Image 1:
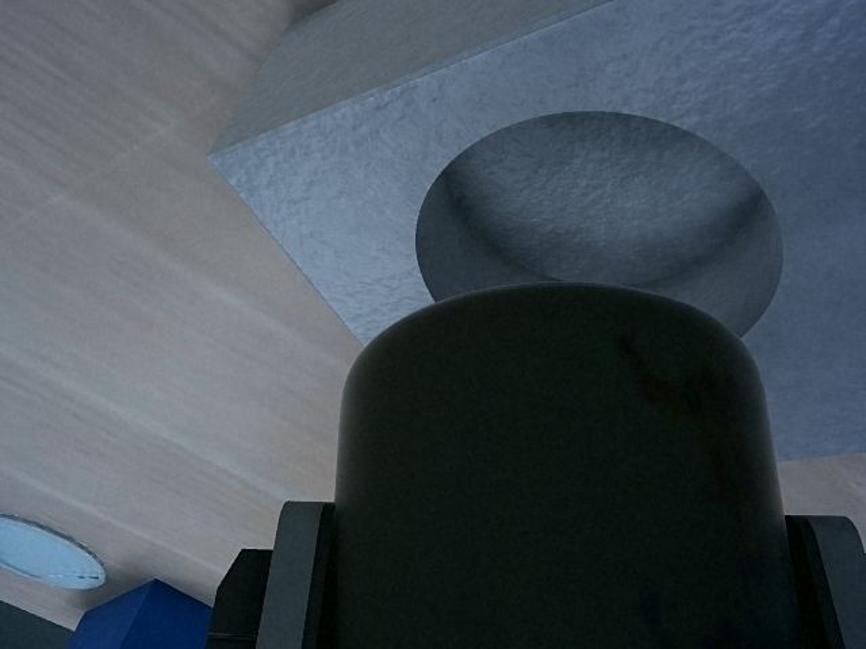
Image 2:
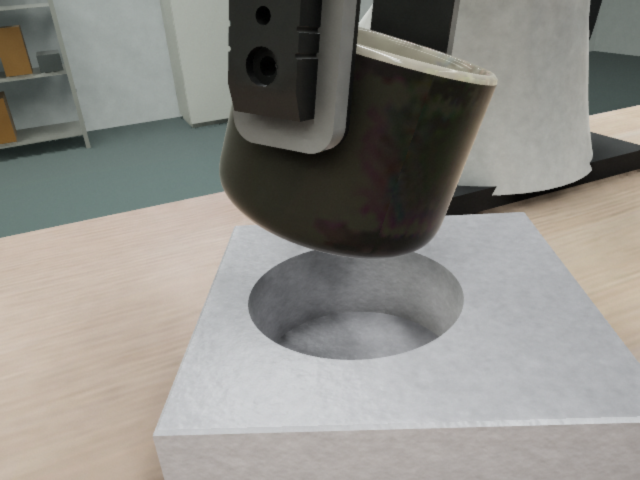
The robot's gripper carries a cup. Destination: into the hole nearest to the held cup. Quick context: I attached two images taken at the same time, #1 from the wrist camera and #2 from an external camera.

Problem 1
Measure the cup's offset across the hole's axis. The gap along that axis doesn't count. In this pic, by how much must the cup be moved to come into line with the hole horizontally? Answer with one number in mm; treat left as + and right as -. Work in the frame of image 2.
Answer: -6.9 mm
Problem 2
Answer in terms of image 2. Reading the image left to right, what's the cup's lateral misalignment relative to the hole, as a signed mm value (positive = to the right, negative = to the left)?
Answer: -6.9 mm
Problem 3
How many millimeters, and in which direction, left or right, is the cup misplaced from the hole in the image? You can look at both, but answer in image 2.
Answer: 6.9 mm, left
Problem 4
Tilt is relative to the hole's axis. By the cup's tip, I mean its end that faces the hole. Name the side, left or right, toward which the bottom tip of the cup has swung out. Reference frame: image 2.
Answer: left
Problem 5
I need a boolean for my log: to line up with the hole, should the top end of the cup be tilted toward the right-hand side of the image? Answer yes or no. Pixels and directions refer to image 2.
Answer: no
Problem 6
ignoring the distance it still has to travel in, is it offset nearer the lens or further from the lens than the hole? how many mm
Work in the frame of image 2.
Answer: nearer the lens, 2.0 mm
